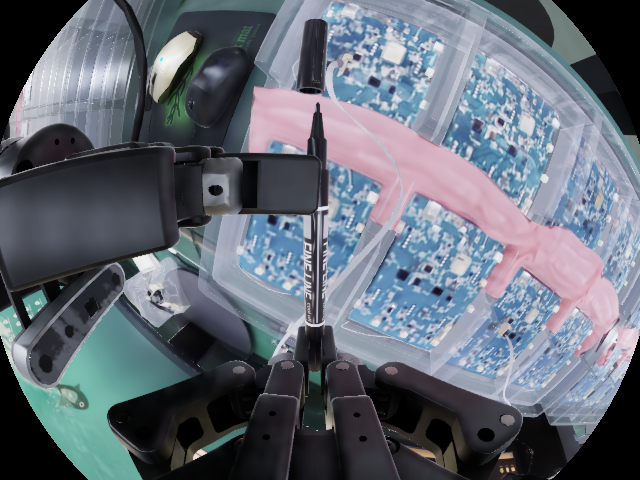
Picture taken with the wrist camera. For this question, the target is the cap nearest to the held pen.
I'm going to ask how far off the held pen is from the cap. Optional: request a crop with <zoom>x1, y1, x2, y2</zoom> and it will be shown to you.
<zoom>260, 60, 360, 160</zoom>
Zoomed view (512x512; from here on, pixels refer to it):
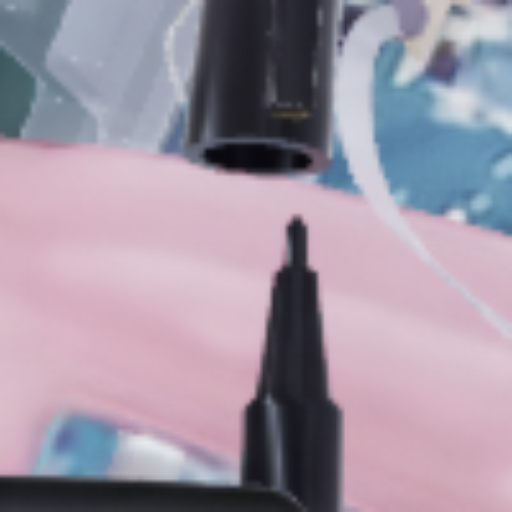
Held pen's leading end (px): (296, 216)
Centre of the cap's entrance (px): (257, 158)
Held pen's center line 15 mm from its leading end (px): (292, 410)
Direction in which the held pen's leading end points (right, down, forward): [0.02, -0.94, -0.34]
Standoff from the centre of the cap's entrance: 4.5 mm
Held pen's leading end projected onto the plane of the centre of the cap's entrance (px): (301, 161)
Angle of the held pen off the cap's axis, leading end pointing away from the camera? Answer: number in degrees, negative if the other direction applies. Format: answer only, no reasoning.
1
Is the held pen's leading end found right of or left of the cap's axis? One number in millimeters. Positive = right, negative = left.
3.2
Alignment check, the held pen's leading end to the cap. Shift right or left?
Left
